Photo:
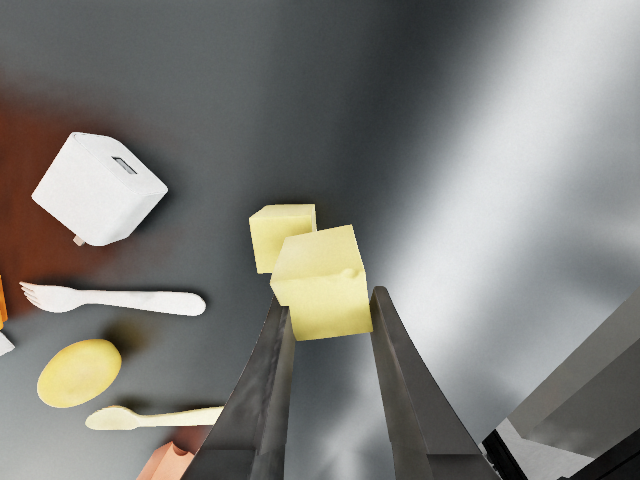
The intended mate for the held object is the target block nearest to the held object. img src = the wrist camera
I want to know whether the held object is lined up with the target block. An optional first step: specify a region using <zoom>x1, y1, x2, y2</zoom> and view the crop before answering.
<zoom>150, 80, 430, 360</zoom>
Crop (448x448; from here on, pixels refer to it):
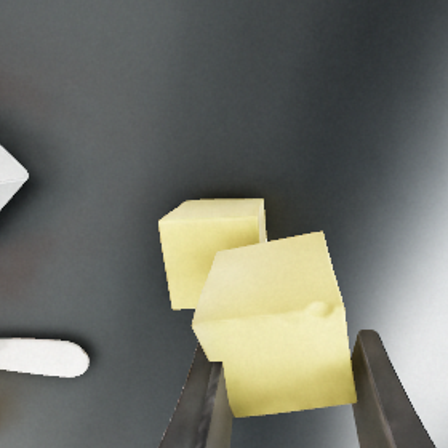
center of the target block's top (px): (212, 266)
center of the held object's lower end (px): (281, 285)
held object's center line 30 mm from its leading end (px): (281, 355)
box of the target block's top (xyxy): [157, 217, 262, 310]
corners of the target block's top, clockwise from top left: (157, 219), (258, 217), (262, 309), (170, 310)
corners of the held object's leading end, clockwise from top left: (215, 251), (323, 229), (339, 315), (246, 330)
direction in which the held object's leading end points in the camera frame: [0.02, -0.52, 0.86]
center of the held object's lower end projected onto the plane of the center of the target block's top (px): (281, 276)

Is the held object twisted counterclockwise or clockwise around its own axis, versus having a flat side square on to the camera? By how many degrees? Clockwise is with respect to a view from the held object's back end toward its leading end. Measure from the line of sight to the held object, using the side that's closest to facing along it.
counterclockwise, 13 deg

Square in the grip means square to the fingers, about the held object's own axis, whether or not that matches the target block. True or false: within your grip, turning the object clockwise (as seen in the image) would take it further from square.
False

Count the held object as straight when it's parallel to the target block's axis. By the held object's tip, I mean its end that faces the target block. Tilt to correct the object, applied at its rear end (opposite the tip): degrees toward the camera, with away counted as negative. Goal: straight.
11°

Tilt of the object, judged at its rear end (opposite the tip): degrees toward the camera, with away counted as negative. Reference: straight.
-11°

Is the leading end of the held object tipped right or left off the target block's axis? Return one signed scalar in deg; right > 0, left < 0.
-5

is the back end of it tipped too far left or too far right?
right

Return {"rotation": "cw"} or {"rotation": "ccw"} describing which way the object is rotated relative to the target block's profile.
{"rotation": "ccw"}

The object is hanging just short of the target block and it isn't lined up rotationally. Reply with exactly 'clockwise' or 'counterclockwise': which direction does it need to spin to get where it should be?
clockwise
